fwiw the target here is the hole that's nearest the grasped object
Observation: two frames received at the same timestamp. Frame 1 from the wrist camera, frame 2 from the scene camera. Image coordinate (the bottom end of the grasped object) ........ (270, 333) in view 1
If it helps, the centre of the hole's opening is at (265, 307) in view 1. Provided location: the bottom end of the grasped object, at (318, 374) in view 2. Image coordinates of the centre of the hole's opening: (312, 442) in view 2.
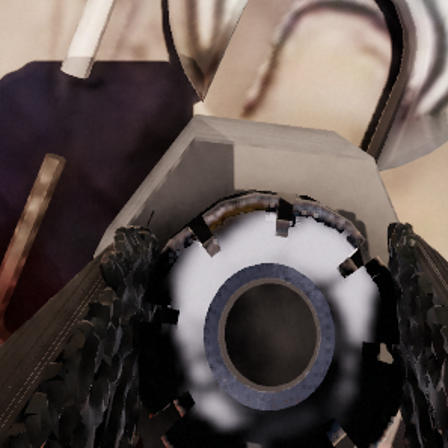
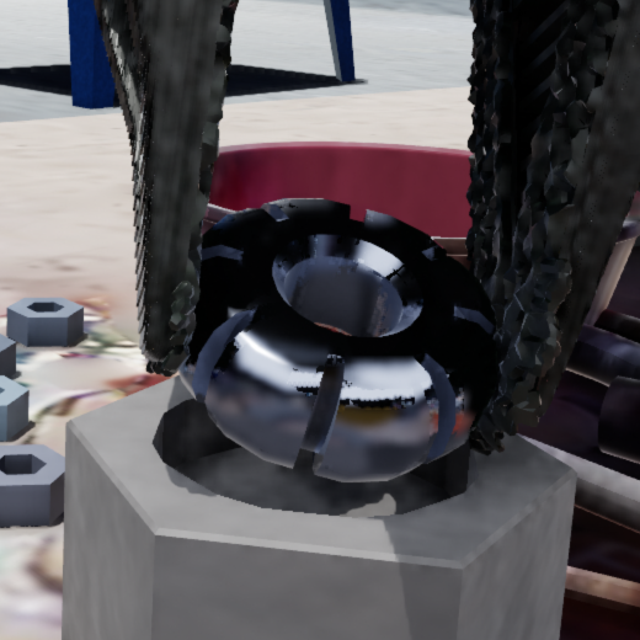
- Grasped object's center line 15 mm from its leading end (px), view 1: (268, 333)
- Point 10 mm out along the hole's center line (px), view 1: (271, 335)
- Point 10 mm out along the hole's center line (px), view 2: (317, 368)
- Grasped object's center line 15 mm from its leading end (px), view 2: (346, 286)
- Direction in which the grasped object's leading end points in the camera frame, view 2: [-0.13, 0.79, 0.60]
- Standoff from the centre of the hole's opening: 9 mm
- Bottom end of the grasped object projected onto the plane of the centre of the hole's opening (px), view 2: (313, 442)
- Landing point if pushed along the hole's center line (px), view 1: (264, 307)

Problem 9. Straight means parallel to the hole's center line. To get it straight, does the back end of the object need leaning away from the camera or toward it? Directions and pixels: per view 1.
Away from the camera

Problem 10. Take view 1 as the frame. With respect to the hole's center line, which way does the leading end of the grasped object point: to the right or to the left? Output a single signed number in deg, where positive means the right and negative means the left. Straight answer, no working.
1

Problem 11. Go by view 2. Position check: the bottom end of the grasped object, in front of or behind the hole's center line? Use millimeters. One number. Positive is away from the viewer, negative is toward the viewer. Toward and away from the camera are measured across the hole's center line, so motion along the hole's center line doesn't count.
0
